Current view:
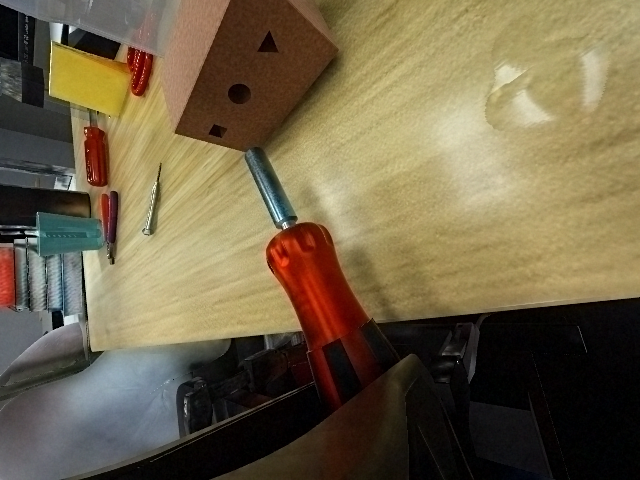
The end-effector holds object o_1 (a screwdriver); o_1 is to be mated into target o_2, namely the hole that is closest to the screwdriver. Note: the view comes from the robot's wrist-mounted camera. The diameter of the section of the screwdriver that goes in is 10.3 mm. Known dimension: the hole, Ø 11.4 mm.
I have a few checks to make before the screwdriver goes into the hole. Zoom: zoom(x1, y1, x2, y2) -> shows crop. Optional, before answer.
zoom(160, 60, 350, 250)
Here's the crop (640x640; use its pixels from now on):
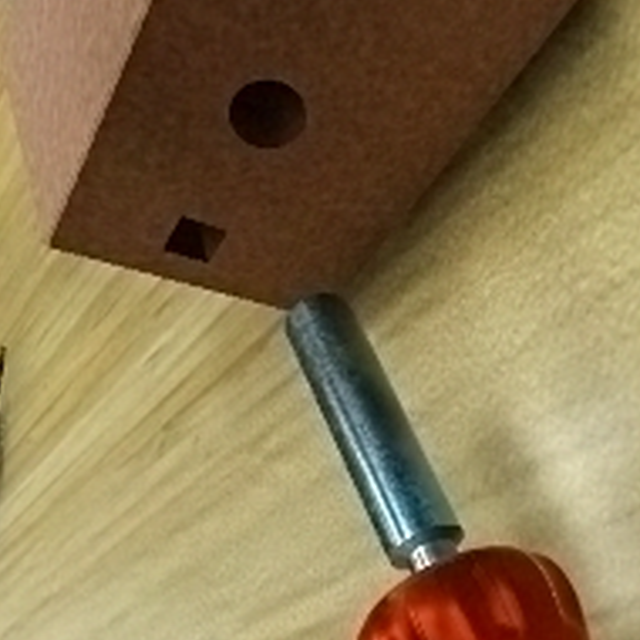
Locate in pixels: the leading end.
(318, 318)
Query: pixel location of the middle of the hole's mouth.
(268, 115)
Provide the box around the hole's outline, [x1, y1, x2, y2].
[228, 80, 306, 148]
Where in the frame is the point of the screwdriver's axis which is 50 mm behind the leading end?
(458, 613)
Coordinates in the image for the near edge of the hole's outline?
(257, 81)
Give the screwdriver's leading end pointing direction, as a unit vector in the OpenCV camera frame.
[-0.43, -0.85, 0.30]
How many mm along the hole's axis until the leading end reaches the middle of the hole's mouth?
34 mm
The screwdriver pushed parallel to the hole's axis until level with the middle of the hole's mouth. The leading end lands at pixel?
(258, 137)
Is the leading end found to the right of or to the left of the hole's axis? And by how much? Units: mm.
left, 2 mm
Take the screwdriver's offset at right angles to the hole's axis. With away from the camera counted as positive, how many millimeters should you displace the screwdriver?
-3 mm
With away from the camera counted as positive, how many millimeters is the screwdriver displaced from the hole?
3 mm
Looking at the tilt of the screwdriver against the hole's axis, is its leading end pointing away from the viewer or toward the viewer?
away
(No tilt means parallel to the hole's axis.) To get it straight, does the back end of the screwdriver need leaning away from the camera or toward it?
Away from the camera
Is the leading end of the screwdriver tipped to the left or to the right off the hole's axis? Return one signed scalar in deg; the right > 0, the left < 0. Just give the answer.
-6
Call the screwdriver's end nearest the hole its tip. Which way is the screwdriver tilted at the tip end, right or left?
Left
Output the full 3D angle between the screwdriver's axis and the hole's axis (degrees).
8°
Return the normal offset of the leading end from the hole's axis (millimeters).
4 mm
